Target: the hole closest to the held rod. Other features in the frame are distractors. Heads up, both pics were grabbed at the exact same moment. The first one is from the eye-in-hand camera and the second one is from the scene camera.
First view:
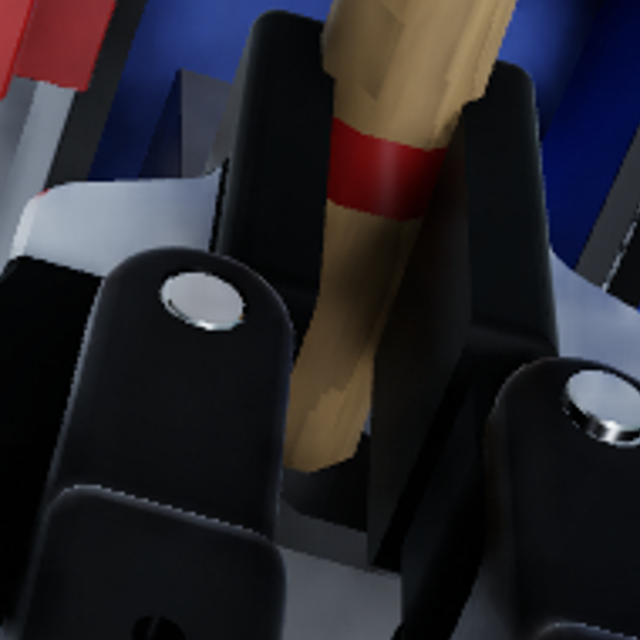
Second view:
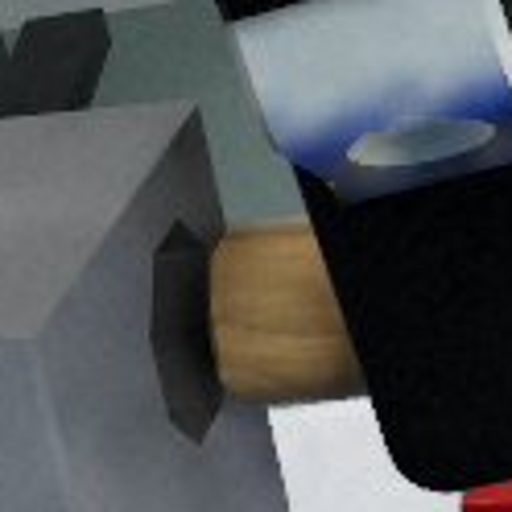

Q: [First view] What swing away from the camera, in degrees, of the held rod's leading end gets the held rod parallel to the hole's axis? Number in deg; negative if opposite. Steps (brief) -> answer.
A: If it were straight, the held rod would be seen about 59° from end-on
It's seen about 60° from end-on
Its back end leans 60 - 59 = 1° further from the camera, so its leading end points nearer to the camera
=> +1

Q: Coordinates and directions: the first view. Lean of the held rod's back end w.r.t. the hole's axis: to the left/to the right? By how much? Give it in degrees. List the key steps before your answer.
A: Leading end at (275, 430)
20 mm back along its center line: (350, 213)
If it were straight, that would be at (362, 220)
The difference has a component of 14.6 px to the left
At about 13.14 px/mm, that's 14.6 / 13.14 = 1.1 mm
Its back end leans asin(1.1 / 20) = 3° that way, so its leading end points to the right
=> Left, 3°
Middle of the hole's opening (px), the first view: (329, 468)
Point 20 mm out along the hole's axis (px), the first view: (419, 259)
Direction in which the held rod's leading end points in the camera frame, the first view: [-0.27, 0.91, 0.32]
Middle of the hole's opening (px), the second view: (188, 332)
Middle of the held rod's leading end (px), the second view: (227, 314)
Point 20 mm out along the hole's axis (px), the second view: (471, 308)
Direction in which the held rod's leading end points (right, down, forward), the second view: [-0.97, 0.07, 0.23]
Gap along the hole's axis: 1.2 mm
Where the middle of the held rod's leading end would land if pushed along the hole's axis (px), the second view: (210, 316)
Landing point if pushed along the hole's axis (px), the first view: (270, 442)

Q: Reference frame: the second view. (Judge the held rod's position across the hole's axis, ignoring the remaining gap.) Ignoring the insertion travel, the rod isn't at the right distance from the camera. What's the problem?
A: It's too far from the camera.
